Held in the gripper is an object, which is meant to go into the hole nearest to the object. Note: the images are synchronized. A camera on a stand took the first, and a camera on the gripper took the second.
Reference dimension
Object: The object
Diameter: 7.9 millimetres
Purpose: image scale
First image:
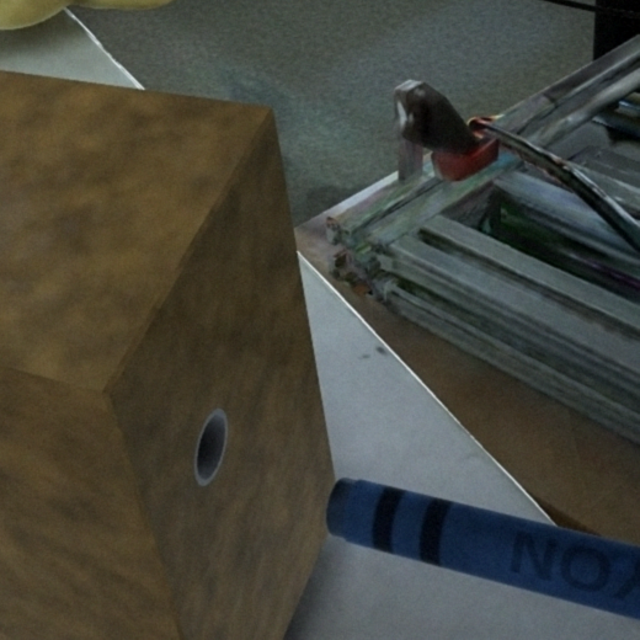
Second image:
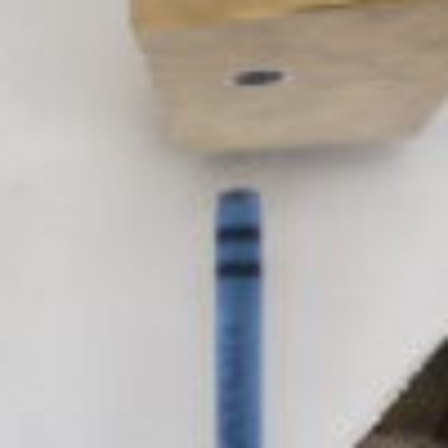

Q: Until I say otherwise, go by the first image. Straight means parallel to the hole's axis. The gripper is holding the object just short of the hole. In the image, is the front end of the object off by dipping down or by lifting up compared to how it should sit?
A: down

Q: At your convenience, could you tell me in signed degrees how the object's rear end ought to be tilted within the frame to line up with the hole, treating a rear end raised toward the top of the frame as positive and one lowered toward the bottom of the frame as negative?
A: -2°

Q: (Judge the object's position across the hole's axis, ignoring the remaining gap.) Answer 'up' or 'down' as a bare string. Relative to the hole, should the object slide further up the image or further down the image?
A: up

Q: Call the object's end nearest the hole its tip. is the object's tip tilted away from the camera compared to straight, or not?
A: yes

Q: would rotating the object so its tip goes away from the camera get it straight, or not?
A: no

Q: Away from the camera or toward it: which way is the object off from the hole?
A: toward

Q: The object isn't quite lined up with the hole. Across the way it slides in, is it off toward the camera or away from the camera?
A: toward
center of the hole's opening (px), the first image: [211, 447]
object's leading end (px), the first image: [335, 506]
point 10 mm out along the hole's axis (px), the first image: [281, 466]
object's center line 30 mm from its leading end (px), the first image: [587, 569]
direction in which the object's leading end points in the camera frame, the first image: [-0.82, -0.11, 0.56]
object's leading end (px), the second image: [238, 193]
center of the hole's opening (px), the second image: [258, 78]
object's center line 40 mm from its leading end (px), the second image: [239, 431]
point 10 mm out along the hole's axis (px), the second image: [259, 140]
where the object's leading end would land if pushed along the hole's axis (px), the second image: [237, 80]
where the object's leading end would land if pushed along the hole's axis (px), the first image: [201, 467]
